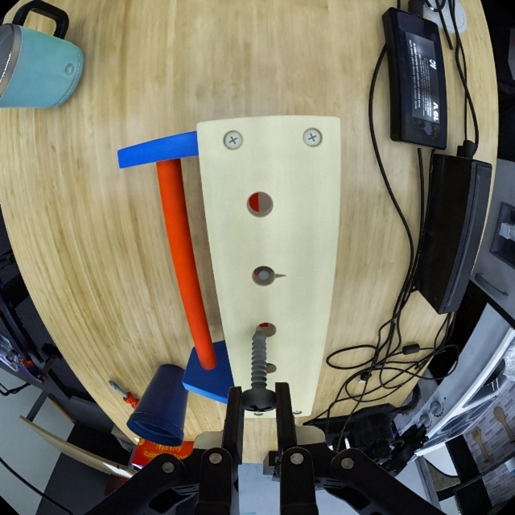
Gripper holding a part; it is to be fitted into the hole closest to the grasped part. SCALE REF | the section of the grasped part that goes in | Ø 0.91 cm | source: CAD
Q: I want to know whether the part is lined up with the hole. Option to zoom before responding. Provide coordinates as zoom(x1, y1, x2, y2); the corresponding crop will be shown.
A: zoom(210, 290, 310, 390)
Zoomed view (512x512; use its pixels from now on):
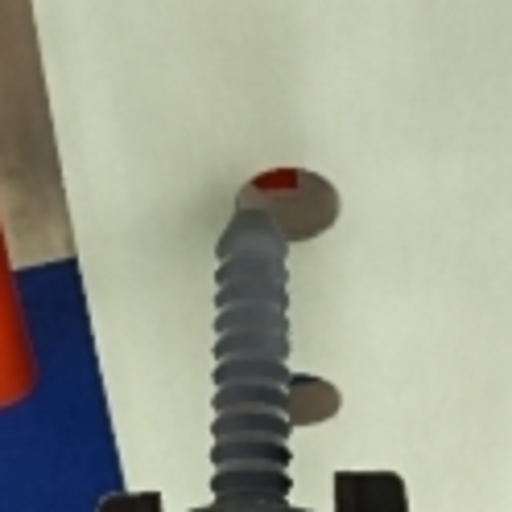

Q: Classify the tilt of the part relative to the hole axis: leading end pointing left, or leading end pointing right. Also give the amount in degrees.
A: 1.2° left

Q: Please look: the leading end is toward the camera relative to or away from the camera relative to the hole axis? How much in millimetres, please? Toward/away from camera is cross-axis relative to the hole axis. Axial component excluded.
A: 0.2 mm away

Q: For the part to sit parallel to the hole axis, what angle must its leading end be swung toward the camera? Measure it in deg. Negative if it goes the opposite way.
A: -13.4

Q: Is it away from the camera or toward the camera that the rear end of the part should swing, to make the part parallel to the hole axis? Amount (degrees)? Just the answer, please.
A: 13.4° toward
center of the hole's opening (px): (288, 206)
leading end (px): (252, 220)
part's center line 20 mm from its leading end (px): (251, 361)
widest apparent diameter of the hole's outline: 97 px
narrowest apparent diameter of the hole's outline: 70 px
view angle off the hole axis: 42.5°
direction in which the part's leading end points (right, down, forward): [0.01, -0.62, 0.78]
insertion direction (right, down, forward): [0.03, -0.43, 0.90]
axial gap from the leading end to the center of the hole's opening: 2.7 mm
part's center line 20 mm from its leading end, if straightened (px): (247, 339)
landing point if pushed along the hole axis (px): (252, 206)
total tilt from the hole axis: 13.5°
